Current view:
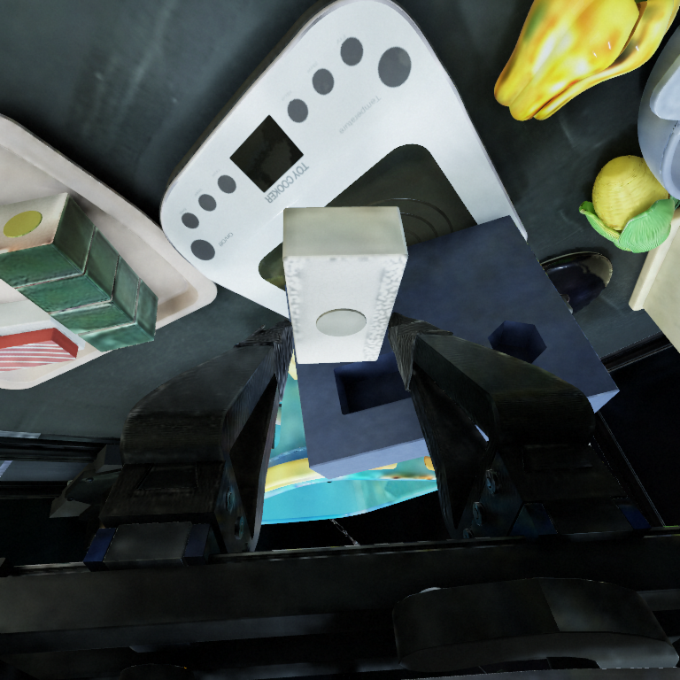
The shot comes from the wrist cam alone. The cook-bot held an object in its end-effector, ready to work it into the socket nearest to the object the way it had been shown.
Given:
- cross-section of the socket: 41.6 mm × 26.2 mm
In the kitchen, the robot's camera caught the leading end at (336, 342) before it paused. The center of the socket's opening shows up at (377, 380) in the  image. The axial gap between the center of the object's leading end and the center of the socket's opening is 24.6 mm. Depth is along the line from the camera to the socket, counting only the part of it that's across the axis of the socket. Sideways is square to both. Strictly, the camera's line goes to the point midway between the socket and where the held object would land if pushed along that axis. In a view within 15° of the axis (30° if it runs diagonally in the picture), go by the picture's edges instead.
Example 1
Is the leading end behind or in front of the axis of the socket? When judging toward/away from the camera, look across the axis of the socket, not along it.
behind
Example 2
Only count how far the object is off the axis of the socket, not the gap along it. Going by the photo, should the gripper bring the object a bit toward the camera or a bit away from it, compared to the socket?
A bit toward the camera, 15.1 mm.
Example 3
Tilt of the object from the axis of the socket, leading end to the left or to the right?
left
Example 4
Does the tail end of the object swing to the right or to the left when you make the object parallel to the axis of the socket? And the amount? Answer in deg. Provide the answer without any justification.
left, 15 deg
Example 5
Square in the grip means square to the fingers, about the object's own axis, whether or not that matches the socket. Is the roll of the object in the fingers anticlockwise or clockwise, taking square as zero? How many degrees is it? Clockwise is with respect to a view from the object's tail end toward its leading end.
anticlockwise, 1 deg
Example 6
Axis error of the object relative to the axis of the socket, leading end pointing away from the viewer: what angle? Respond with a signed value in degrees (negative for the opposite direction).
6
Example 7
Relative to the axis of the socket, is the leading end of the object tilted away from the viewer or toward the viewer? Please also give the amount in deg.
away, 6 deg
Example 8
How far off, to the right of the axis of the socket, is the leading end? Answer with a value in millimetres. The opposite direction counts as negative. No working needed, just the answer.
-10.1
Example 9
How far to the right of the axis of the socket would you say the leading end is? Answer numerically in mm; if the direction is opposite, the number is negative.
-10.1
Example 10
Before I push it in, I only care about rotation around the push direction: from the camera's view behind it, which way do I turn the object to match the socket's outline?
Counterclockwise
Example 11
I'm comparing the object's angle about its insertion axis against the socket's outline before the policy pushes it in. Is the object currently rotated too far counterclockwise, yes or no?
No.
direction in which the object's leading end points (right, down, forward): [-0.04, 0.48, 0.88]
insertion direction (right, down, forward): [0.24, 0.47, 0.85]
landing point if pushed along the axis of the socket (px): (347, 364)
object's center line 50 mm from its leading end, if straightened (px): (301, 276)
